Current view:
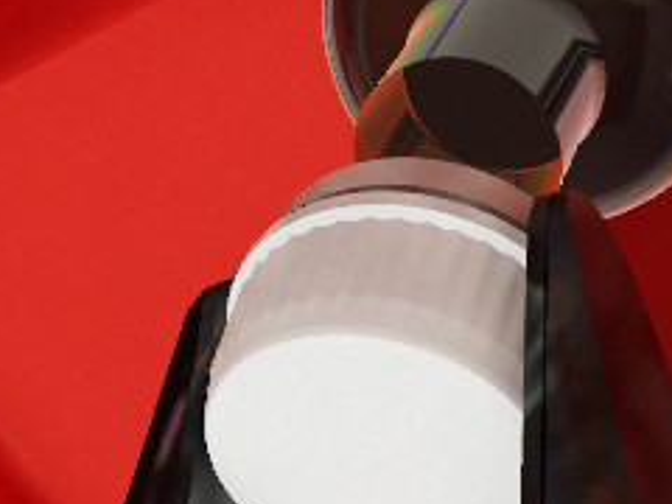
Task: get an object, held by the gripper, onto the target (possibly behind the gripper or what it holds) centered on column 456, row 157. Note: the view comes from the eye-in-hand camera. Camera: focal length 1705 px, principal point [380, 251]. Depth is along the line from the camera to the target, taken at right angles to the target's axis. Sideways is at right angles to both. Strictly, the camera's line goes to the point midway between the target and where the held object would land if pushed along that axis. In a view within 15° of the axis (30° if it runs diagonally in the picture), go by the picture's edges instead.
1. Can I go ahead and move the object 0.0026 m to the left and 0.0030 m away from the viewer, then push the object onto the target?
No. That move goes the wrong way. Swing the object's rear end 6.7° to the left and 12.0° toward the viewer, pivoting on its leading end. Move the object 0.0026 m to the left and 0.0030 m toward the viewer. Then slide it straight on.
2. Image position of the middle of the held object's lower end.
[432, 289]
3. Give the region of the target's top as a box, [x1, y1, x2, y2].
[352, 56, 562, 253]
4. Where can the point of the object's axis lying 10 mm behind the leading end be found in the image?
[397, 403]
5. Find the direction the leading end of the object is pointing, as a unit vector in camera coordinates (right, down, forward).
[0.23, -0.64, 0.73]
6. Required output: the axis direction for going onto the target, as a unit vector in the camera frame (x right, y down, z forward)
[0.26, -0.44, 0.86]
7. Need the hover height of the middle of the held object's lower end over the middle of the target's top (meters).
0.0117 m
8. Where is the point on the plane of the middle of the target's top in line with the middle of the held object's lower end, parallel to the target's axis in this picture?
[471, 211]
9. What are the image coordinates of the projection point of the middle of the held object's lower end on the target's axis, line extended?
[415, 232]
